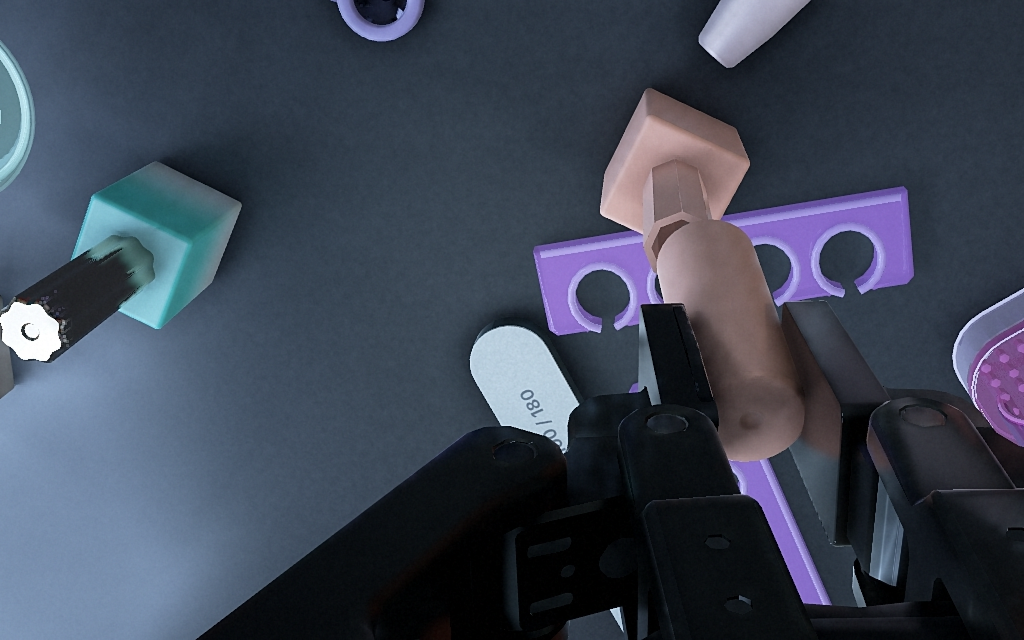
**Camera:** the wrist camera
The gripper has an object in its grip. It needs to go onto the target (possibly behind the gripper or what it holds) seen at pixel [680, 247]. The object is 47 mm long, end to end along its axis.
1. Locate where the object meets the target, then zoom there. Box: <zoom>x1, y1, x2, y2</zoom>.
<zoom>590, 170, 860, 440</zoom>
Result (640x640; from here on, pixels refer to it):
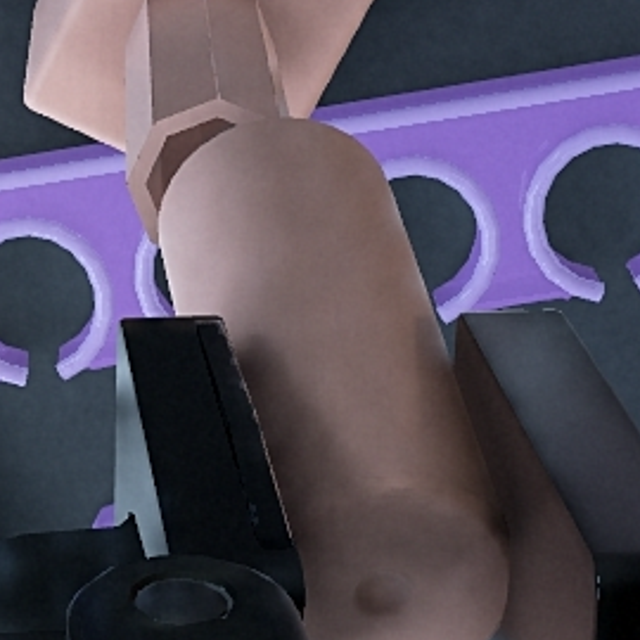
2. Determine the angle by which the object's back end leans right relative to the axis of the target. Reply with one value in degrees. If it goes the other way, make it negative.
3
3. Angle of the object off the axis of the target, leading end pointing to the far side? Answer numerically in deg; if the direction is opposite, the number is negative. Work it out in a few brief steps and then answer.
Leading end at (275, 221)
30 mm back along its center line: (338, 440)
If it were straight, that would be at (301, 363)
The difference has a component of 85.2 px to the far side
At about 13.87 px/mm, that's 85.2 / 13.87 = 6.1 mm
Its back end leans asin(6.1 / 30) = 12° that way, so its leading end points to the near side
Final answer: -12
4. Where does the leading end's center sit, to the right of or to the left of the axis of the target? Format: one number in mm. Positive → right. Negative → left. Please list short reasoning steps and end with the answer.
Leading end at (275, 221), target at (214, 183)
Gap along the axis ≈ 3.7 mm
Pushed straight on, it lands at (272, 206)
Its miss has a component of 53.5 px right
Scale that way ≈ 12.96 px/mm
Offset = 53.5 / 12.96 = 4.1 mm
Final answer: 4.1
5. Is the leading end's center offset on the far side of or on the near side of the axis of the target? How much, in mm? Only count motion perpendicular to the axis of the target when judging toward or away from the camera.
far side, 2.6 mm
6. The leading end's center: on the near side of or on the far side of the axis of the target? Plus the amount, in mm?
far side, 2.6 mm
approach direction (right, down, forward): [0.11, -0.36, 0.93]
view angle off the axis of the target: 17°
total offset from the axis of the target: 4.9 mm
